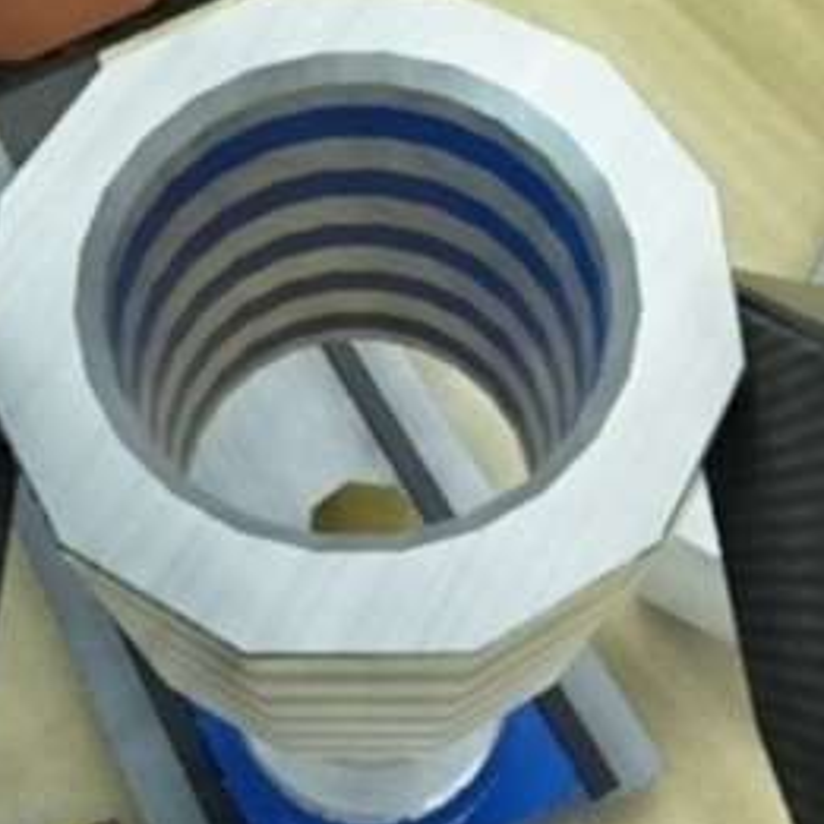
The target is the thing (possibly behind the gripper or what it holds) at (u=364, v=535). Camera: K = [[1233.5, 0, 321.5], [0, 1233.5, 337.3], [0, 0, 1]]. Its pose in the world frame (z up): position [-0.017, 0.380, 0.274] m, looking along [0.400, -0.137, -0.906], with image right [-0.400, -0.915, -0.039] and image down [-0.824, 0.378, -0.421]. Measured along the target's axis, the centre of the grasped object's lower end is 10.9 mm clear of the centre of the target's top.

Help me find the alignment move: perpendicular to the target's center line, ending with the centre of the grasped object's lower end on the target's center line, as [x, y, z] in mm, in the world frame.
[-0.5, -0.3, 0.0]
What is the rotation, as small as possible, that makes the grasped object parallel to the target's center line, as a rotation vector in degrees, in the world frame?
[-1, 0, 0]
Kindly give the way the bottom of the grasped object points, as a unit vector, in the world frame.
[0.00, 0.01, -1.00]
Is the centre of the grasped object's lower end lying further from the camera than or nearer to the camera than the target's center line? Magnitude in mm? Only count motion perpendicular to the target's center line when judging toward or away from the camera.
0 mm
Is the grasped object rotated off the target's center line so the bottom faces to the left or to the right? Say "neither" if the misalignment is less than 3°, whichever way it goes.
neither
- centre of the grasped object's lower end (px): [358, 500]
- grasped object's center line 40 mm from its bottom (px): [356, 306]
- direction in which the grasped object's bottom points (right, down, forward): [0.03, 0.43, 0.90]
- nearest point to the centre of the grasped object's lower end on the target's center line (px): [363, 503]
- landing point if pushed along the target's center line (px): [359, 532]
